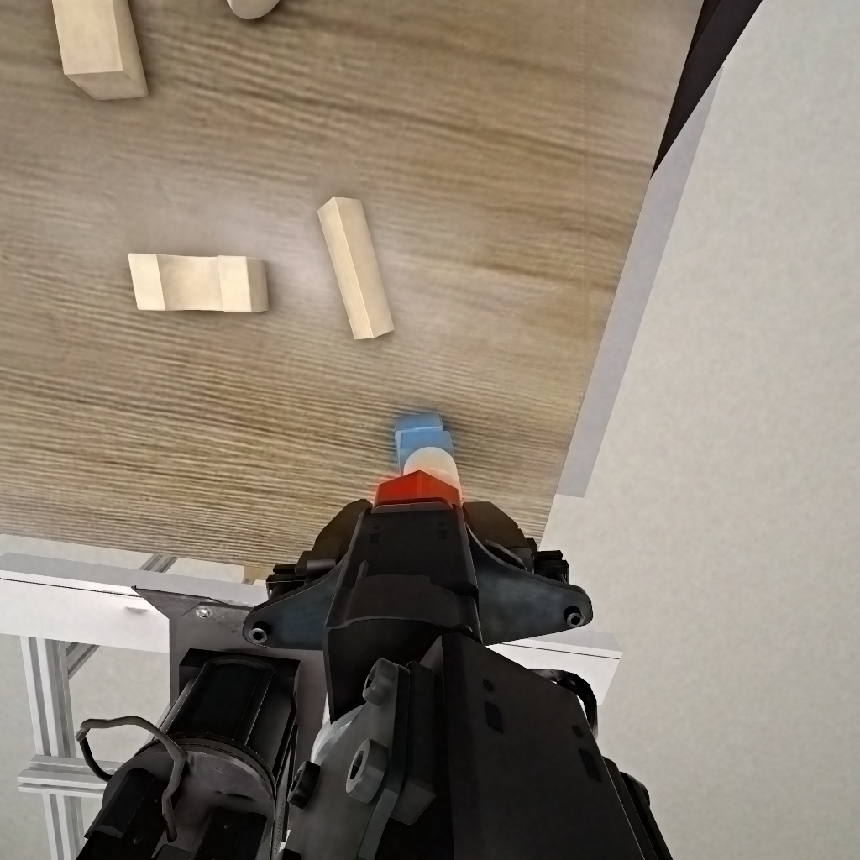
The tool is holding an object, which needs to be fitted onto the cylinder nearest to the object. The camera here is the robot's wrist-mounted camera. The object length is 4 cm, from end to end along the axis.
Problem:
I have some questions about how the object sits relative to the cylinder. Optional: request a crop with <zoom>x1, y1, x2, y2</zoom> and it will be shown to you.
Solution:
<zoom>340, 430, 480, 570</zoom>
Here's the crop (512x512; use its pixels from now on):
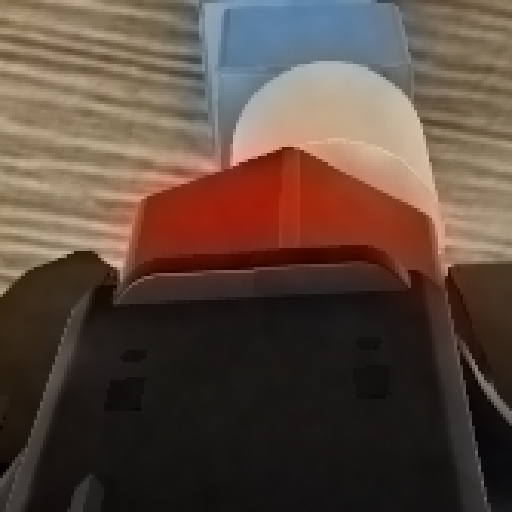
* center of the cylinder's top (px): [335, 242]
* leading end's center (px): [293, 282]
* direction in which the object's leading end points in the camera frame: [-0.02, -0.32, 0.95]
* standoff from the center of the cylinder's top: 2.1 mm
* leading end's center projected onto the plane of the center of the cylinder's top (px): [293, 274]

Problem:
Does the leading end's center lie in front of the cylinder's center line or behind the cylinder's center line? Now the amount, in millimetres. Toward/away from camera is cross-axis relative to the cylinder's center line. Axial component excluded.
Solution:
behind, 4.5 mm

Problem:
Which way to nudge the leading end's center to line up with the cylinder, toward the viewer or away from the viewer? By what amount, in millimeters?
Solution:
toward, 4.5 mm

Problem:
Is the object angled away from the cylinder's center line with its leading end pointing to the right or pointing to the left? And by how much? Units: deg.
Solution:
right, 1°
